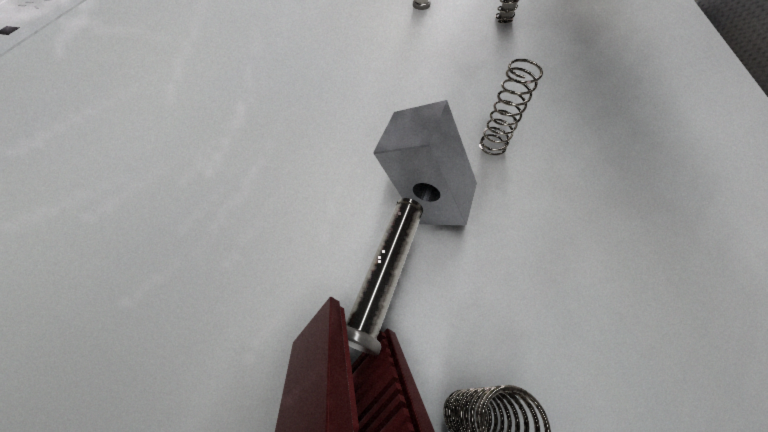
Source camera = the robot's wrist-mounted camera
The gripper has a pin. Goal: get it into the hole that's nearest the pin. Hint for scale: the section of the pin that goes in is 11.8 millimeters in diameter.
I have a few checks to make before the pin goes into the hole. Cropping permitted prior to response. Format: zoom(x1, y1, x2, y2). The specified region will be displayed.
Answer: zoom(340, 160, 480, 300)
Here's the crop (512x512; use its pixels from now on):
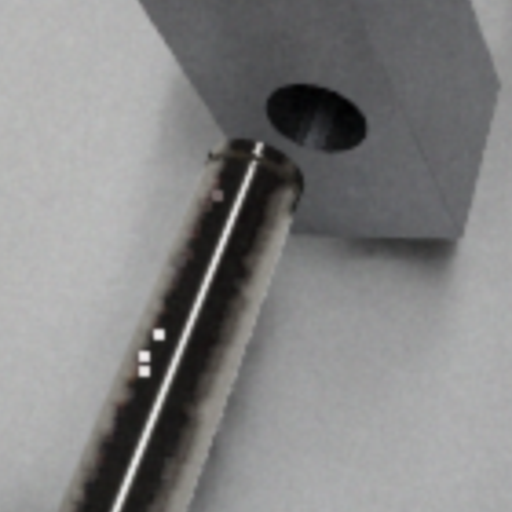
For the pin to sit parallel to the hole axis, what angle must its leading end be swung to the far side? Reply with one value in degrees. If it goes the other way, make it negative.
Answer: -1
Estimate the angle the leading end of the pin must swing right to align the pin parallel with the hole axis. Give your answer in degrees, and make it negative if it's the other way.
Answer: -1
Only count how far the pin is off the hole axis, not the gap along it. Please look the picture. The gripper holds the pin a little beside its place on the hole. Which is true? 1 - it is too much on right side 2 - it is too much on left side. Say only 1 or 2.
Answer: 2
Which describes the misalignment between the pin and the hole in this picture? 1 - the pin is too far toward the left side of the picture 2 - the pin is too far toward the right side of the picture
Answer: 1
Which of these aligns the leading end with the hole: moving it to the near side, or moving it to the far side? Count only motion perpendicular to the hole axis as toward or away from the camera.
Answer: Near side
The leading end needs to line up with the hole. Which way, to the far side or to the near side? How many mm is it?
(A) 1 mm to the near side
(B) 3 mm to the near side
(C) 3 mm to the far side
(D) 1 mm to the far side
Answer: B
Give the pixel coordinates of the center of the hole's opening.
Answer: x=315, y=119
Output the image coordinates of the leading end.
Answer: x=256, y=169
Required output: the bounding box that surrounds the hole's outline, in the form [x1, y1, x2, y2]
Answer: [266, 84, 367, 152]
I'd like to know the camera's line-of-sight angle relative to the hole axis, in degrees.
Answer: 54°
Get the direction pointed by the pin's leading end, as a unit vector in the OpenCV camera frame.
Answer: [0.35, -0.79, 0.50]
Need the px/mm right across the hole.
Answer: 8.5
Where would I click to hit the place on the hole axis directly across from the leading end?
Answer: x=298, y=168
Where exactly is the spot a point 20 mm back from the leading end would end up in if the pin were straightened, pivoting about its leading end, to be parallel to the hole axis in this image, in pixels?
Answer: x=202, y=314
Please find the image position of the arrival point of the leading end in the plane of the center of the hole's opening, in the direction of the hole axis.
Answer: x=275, y=121
